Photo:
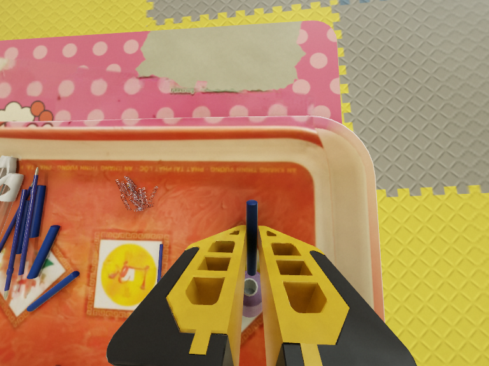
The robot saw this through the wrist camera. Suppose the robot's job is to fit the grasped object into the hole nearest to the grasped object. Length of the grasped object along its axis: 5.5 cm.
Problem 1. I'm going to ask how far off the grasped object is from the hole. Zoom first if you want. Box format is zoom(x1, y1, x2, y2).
zoom(210, 210, 310, 310)
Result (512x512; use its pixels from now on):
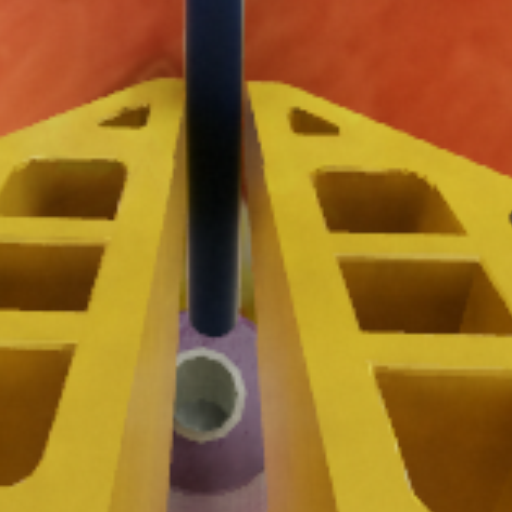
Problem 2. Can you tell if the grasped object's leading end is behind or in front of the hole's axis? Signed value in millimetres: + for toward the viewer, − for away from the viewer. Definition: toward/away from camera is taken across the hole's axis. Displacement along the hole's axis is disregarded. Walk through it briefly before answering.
Leading end at (213, 316), hole at (201, 392)
Gap along the axis ≈ 13.3 mm
Pushed straight in, it lands at (212, 374)
Its miss has a component of 18.5 px away from the viewer
Scale that way ≈ 7.44 px/mm
Offset = 18.5 / 7.44 = 2.5 mm
Answer: -2.5
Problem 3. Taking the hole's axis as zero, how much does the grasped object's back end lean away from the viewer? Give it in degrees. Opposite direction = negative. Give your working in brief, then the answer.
If it were straight, the grasped object would be seen about 33° from end-on
It's seen about 38° from end-on
Its back end leans 38 - 33 = 5° away from the viewer, so its leading end points toward the viewer
Answer: 5
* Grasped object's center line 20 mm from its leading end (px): (213, 203)
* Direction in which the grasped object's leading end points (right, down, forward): [0.02, 0.94, 0.35]
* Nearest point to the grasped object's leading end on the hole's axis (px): (201, 334)
